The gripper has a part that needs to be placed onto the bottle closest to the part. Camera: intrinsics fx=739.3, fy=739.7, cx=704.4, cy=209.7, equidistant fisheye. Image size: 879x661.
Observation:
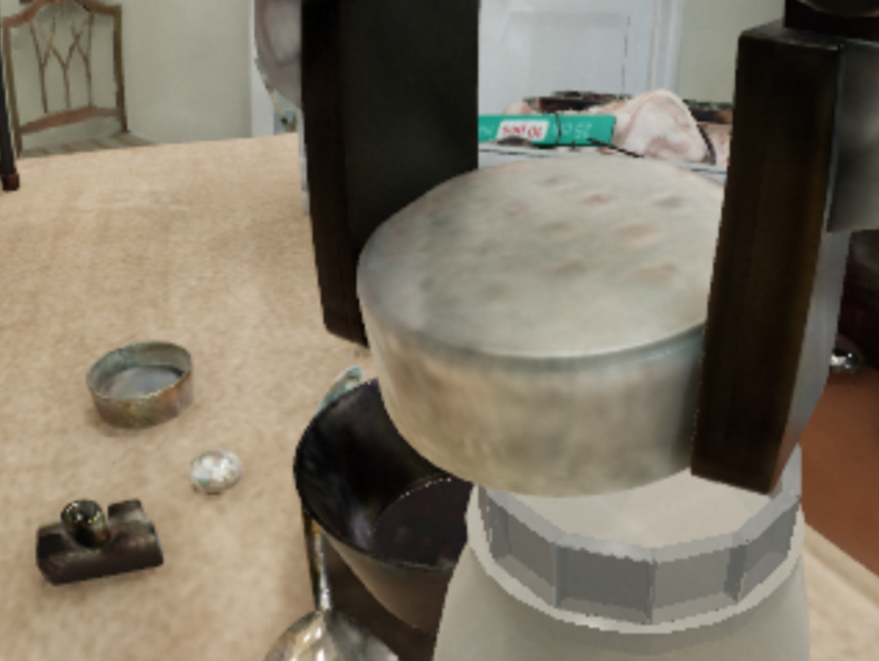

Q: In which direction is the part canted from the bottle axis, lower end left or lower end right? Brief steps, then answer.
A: Lower end at [573, 362]
10 mm back along its center line: [567, 282]
If it were straight, that would be at [575, 275]
The difference has a component of 7.0 px left
At about 9.91 px/mm, that's 7.0 / 9.91 = 0.7 mm
Its top leans asin(0.7 / 10) = 4° that way, so its lower end points right
So: Right
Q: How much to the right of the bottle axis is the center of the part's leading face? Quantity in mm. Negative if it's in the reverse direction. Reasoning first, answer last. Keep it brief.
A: Lower end at [573, 362], bottle at [640, 447]
Gap along the axis ≈ 7.9 mm
Pushed straight on, it lands at [572, 423]
Its miss has a component of 69.1 px left
Scale that way ≈ 9.17 px/mm
Offset = 69.1 / 9.17 = 7.5 mm
So: -7.5
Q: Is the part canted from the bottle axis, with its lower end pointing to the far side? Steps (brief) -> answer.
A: If it were straight, the part would be seen about 61° from end-on
It's seen about 52° from end-on
Its top leans 61 - 52 = 9° to the near side, so its lower end points to the far side
So: Yes
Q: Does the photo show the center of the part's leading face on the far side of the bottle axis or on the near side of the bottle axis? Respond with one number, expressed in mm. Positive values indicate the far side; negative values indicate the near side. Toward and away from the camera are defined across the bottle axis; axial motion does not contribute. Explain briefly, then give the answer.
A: Lower end at [573, 362], bottle at [640, 447]
Gap along the axis ≈ 7.9 mm
Pushed straight on, it lands at [572, 423]
Its miss has a component of 20.6 px to the far side
Scale that way ≈ 5.11 px/mm
Offset = 20.6 / 5.11 = 4.0 mm
So: 4.0
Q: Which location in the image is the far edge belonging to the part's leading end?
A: [582, 264]
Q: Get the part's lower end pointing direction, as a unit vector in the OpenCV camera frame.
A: [-0.04, 0.90, 0.44]
